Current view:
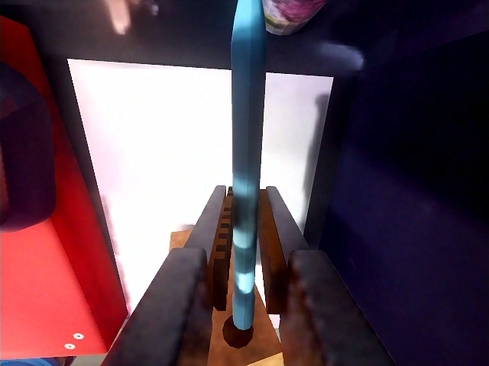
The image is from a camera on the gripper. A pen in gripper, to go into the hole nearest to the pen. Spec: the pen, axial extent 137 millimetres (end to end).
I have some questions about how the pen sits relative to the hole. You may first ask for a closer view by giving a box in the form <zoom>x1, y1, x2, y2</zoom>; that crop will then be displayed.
<zoom>190, 240, 310, 360</zoom>
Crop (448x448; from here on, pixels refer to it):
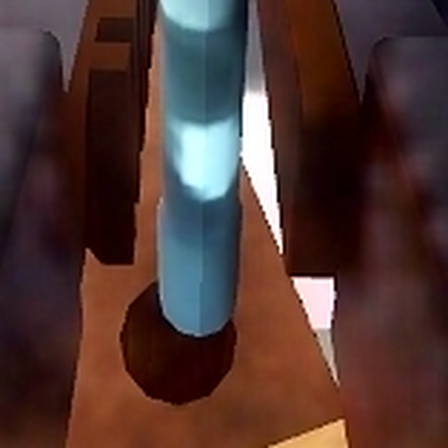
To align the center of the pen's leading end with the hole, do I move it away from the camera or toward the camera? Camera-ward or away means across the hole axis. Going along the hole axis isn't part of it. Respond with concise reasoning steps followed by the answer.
Leading end at [198, 298], hole at [178, 335]
Gap along the axis ≈ 4.3 mm
Pushed straight in, it lands at [197, 318]
Its miss has a component of 17.9 px away from the camera
Scale that way ≈ 7.62 px/mm
Offset = 17.9 / 7.62 = 2.3 mm
Answer: Toward
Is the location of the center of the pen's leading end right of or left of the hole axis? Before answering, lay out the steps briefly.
Leading end at [198, 298], hole at [178, 335]
Gap along the axis ≈ 4.3 mm
Pushed straight in, it lands at [197, 318]
Its miss has a component of 18.2 px right
Scale that way ≈ 6.99 px/mm
Offset = 18.2 / 6.99 = 2.6 mm
Answer: Right
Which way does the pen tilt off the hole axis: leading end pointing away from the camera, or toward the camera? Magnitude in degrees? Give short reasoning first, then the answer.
If it were straight, the pen would be seen about 33° from end-on
It's seen about 30° from end-on
Its tail end leans 33 - 30 = 3° toward the camera, so its leading end points away from the camera
Answer: 3° away
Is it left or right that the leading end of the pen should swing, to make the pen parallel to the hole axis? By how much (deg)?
1° left
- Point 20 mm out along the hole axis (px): [182, 235]
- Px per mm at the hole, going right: 7.1
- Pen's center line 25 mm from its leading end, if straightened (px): [204, 168]
